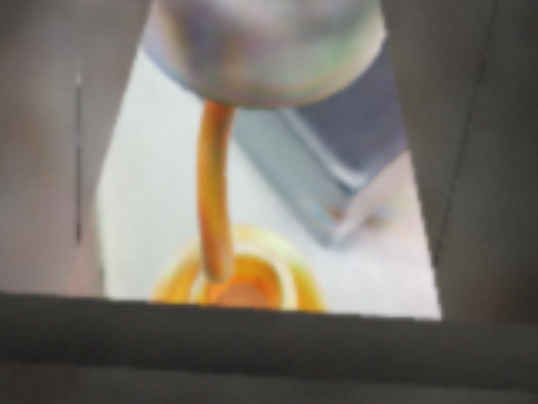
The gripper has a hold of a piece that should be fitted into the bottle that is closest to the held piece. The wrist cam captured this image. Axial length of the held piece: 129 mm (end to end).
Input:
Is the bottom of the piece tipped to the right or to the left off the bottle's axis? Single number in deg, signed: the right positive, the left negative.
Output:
1.4
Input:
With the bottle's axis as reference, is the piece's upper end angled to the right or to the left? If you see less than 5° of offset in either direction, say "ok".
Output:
ok
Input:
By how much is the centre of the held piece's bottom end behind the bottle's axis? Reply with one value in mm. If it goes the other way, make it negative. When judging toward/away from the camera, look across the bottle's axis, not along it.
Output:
1
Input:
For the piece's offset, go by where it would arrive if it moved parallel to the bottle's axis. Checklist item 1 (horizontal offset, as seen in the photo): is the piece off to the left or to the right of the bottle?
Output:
Left
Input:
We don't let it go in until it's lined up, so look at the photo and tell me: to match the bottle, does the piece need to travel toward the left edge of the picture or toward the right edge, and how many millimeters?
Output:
Toward the right edge, 6 mm
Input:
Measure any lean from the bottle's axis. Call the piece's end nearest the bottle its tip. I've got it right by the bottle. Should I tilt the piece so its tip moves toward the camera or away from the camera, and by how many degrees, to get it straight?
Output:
Tip away from the camera, 6.8°
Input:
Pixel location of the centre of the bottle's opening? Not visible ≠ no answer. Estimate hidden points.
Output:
[246, 291]
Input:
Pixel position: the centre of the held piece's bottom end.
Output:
[218, 269]
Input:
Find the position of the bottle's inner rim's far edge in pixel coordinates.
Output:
[253, 254]
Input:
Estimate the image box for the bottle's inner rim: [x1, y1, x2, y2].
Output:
[211, 254, 281, 330]
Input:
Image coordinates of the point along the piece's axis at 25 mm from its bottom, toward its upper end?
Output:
[224, 208]
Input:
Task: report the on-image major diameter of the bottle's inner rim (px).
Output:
77
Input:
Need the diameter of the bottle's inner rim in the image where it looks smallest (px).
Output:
70
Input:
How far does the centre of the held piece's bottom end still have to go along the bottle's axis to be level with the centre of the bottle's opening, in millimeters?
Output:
5 mm
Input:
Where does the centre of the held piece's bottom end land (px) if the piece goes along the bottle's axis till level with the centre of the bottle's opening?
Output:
[216, 277]
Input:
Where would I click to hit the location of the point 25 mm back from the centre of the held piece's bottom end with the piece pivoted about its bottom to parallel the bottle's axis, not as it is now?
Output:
[224, 225]
